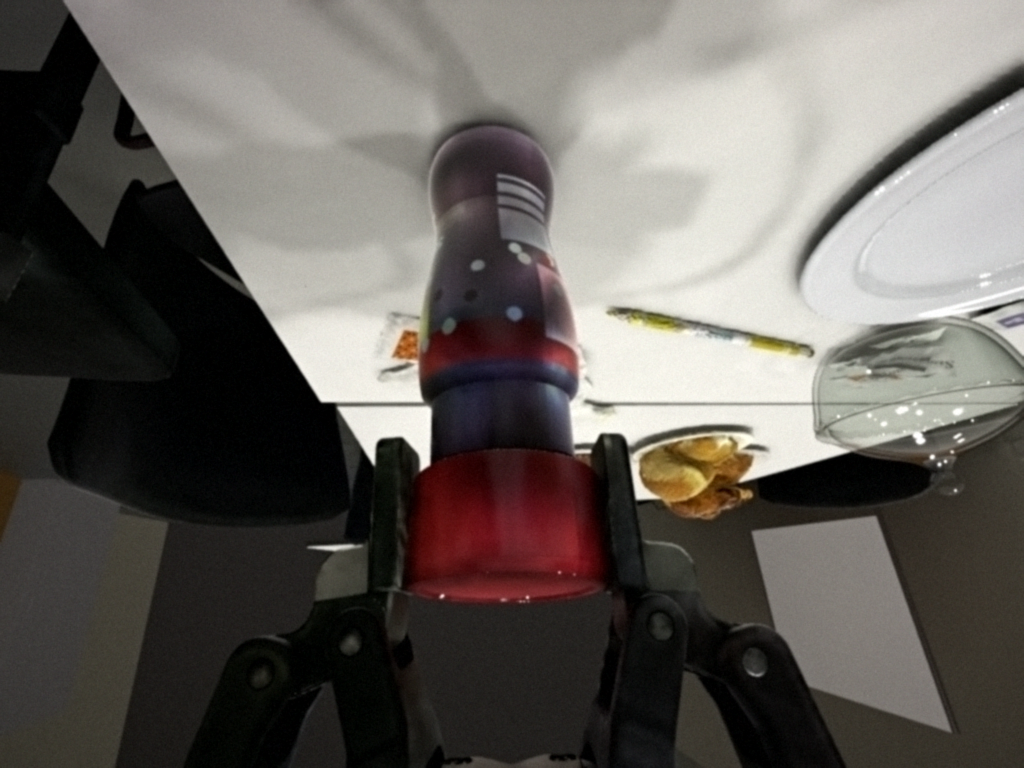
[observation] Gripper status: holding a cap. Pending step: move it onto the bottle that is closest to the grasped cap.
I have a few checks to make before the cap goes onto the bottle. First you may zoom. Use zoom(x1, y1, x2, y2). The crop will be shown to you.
zoom(390, 390, 670, 670)
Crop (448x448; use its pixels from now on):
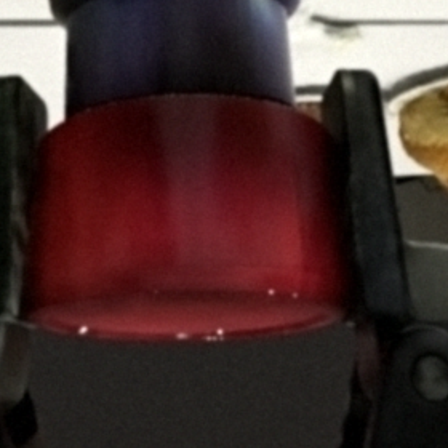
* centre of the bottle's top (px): (181, 121)
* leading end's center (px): (185, 153)
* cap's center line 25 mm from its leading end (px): (186, 305)
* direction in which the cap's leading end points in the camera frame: [-0.01, -0.84, 0.54]
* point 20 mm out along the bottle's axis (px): (187, 238)
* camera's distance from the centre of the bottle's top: 13.1 cm
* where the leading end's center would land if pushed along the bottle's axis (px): (184, 120)
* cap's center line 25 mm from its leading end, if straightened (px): (194, 306)
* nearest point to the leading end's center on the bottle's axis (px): (183, 153)
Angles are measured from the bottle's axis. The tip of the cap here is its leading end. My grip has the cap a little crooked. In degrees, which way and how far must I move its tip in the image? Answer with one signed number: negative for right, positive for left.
3°
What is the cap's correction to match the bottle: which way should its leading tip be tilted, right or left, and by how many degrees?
Left, 3 degrees
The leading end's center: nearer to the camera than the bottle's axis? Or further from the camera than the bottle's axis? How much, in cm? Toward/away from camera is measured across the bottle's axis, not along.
nearer, 0.04 cm
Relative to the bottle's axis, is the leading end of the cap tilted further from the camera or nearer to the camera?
further
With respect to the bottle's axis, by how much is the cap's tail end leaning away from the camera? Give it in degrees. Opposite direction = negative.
-10
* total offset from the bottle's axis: 0.06 cm
